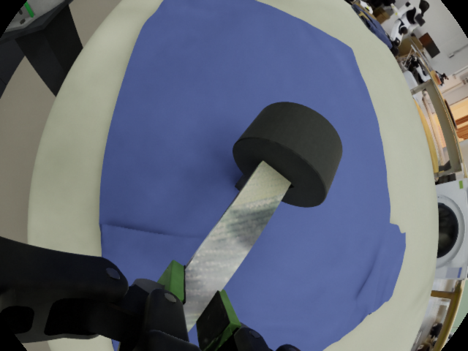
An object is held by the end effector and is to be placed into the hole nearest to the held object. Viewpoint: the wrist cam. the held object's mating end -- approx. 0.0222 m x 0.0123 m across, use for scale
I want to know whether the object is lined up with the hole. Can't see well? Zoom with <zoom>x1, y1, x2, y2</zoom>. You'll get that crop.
<zoom>170, 110, 340, 280</zoom>
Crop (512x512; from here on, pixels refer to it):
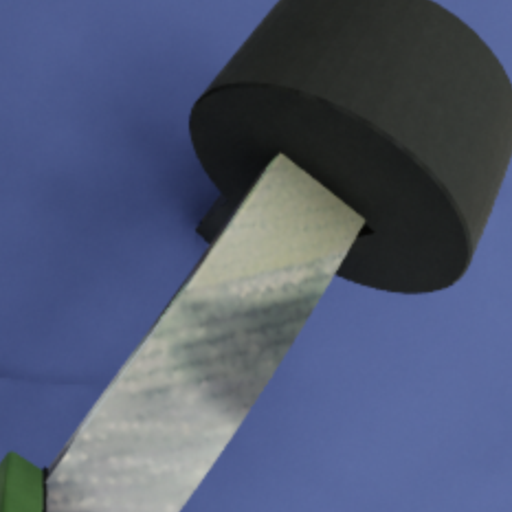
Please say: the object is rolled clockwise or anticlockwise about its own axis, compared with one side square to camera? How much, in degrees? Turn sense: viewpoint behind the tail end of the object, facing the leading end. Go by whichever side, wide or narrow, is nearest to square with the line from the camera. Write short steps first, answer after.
Across its leading end, its midline runs from [270, 162] to [352, 226]
Square to the camera, that would run from [267, 166] to [356, 223]
So it's rolled about 12° clockwise
=> 12° clockwise
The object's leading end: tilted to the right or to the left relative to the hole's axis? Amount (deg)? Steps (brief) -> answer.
Leading end at [312, 194]
50 mm back along its center line: [174, 401]
If it were straight, that would be at [175, 402]
The difference has a component of 2.3 px to the left
At about 5.43 px/mm, that's 2.3 / 5.43 = 0.4 mm
Its tail end leans asin(0.4 / 50) = 0° that way
=> 0°
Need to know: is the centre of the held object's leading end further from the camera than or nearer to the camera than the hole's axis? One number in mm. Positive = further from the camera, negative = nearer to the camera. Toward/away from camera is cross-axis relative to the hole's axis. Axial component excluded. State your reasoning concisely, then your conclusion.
Leading end at [312, 194], hole at [320, 204]
Gap along the axis ≈ 0.5 mm
Pushed straight in, it lands at [313, 193]
Its miss has a component of 6.2 px nearer to the camera
Scale that way ≈ 2.13 px/mm
Offset = 6.2 / 2.13 = 2.9 mm
=> -2.9
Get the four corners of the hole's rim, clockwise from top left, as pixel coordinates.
[266, 177], [294, 162], [376, 233], [342, 241]
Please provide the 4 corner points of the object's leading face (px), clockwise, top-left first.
[260, 170], [280, 152], [366, 220], [339, 231]
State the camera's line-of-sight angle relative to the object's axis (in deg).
64
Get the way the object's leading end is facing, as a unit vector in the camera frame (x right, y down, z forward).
[0.56, -0.76, 0.32]
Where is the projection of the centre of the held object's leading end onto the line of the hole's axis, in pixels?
[319, 206]
